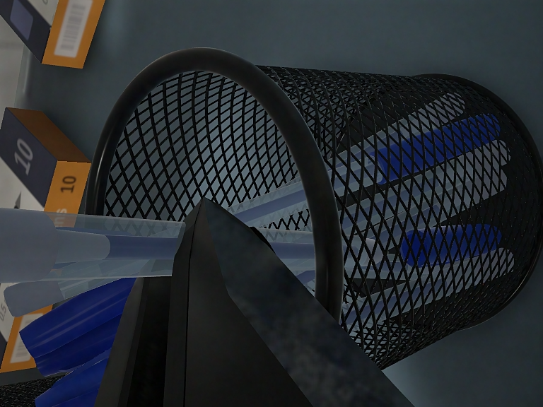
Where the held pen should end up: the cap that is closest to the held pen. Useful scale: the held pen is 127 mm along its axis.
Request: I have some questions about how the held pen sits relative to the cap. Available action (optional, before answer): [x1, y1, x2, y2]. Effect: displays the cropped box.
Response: [260, 140, 450, 330]
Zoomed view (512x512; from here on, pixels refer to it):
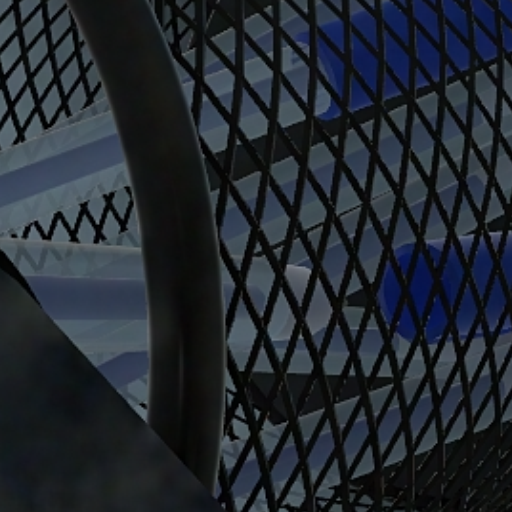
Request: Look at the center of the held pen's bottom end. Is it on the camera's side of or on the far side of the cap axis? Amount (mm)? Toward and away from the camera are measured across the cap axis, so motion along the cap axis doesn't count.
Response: 6 mm to the far side
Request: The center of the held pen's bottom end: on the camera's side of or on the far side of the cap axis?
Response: far side
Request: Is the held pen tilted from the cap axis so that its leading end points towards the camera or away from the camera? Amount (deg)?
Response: 19° away
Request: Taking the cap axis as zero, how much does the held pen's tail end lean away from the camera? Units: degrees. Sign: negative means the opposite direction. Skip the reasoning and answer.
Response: -19
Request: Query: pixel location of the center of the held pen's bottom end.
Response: (345, 303)
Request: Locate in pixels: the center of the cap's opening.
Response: (417, 291)
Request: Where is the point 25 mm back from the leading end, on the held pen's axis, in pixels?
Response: (248, 301)
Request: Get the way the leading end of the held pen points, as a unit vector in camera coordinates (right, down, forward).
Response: [0.48, 0.07, 0.88]
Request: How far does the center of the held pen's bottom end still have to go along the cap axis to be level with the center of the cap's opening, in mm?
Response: 3 mm
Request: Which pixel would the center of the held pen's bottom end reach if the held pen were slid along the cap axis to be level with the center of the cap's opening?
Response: (362, 300)
